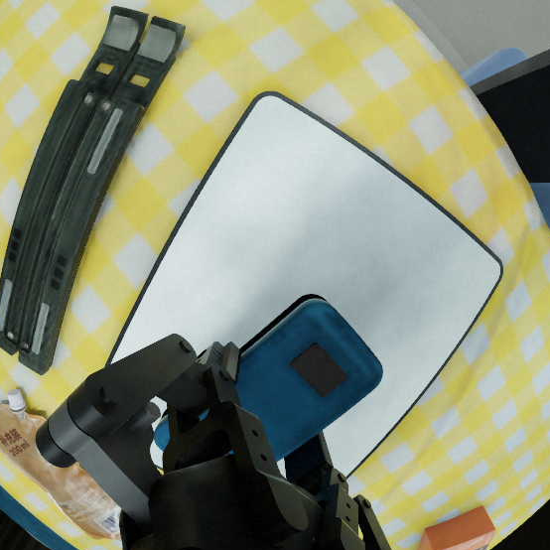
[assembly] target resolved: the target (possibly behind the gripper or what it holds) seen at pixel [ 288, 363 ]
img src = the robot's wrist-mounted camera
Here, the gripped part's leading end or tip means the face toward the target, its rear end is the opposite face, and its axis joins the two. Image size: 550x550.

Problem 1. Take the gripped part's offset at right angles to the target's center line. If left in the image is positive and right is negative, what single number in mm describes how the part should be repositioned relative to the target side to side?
-16 mm
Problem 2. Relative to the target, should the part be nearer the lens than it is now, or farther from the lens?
Farther
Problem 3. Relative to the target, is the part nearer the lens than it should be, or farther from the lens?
Nearer
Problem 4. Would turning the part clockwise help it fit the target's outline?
No.
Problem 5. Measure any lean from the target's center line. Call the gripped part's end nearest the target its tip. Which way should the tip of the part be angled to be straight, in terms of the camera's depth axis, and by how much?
Toward the camera, 4°
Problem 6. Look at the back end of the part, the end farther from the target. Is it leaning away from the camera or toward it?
Toward it
